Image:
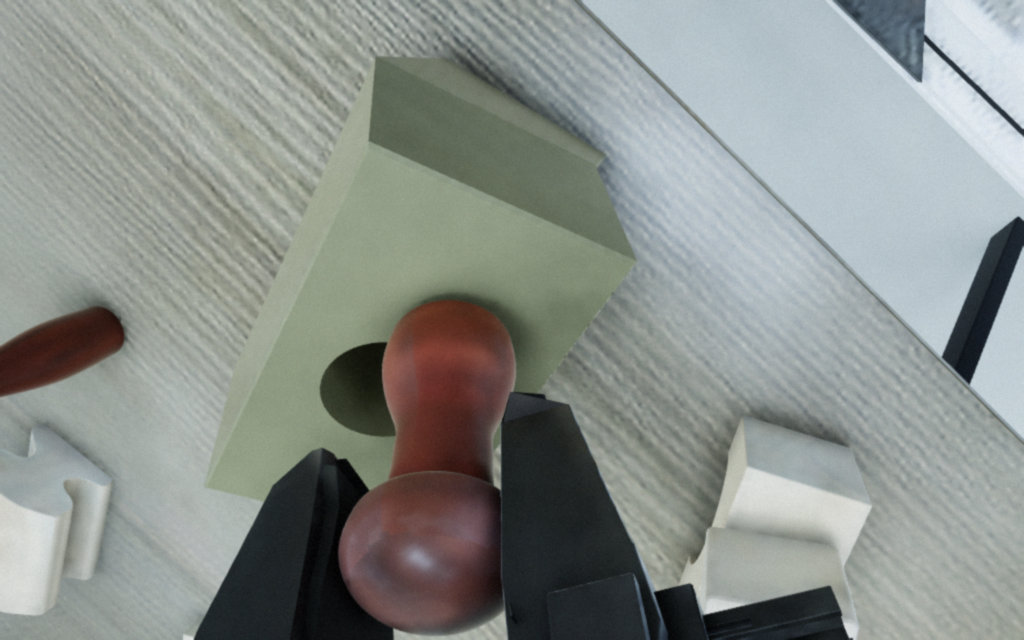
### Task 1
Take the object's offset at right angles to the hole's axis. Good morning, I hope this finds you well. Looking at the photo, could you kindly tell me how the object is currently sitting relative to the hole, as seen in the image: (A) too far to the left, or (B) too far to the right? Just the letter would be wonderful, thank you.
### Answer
B
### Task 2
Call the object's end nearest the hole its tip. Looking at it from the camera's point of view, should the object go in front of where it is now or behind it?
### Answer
behind
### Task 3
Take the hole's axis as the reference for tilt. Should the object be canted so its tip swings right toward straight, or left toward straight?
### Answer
Left
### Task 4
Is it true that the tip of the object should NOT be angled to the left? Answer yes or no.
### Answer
no
